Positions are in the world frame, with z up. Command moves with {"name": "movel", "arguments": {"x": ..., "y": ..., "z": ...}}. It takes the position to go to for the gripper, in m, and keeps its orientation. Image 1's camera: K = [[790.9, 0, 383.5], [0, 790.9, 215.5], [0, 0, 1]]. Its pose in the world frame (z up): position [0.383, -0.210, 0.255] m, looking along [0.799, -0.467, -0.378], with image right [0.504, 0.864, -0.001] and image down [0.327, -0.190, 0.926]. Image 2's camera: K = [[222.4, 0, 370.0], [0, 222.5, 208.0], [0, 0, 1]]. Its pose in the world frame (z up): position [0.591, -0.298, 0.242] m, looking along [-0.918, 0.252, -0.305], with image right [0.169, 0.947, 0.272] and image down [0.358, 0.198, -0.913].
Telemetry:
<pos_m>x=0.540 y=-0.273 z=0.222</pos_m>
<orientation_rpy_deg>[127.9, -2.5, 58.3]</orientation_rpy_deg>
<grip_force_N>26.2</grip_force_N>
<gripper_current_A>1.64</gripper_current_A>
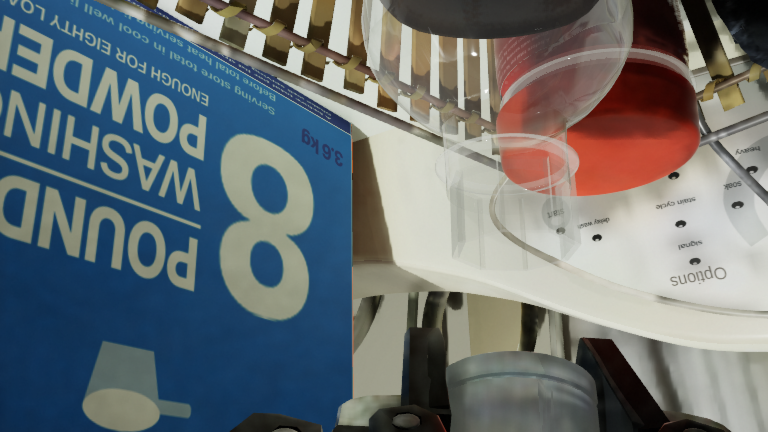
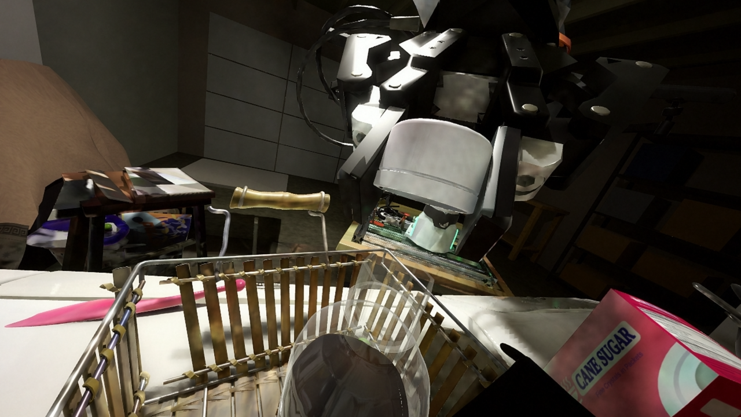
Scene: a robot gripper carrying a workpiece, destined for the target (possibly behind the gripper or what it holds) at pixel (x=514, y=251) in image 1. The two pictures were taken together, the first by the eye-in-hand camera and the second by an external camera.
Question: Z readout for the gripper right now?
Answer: 0.222 m
